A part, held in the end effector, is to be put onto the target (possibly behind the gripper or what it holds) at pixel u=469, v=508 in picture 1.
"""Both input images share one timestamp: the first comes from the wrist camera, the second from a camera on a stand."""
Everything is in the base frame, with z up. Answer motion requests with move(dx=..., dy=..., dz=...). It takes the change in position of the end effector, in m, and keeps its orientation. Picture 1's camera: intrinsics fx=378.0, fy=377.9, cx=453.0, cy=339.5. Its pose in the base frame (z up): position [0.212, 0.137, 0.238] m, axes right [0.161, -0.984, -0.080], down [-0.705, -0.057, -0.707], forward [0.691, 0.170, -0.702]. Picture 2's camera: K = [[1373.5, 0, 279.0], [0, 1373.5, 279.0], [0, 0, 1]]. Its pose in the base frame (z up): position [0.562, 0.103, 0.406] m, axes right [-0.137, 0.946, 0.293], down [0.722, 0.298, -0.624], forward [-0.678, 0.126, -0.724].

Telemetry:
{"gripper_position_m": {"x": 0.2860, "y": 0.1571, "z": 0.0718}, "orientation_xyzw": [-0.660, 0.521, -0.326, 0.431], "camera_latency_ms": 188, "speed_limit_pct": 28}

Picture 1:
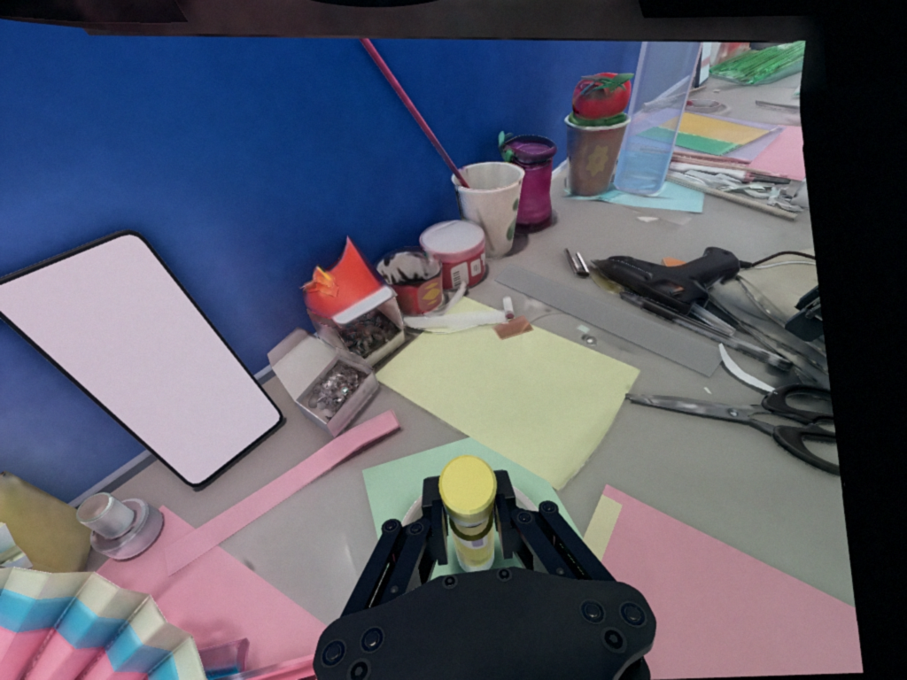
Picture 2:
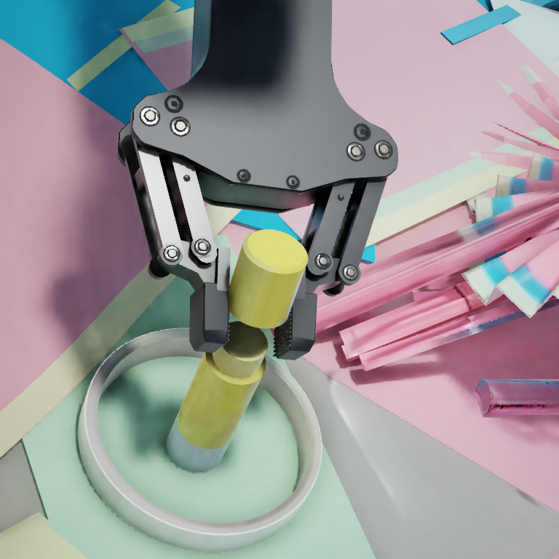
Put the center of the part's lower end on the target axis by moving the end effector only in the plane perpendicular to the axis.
move(dx=0.0022, dy=0.0005, dz=0.0000)

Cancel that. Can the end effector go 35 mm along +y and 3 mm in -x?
move(dx=-0.0030, dy=0.0350, dz=0.0000)
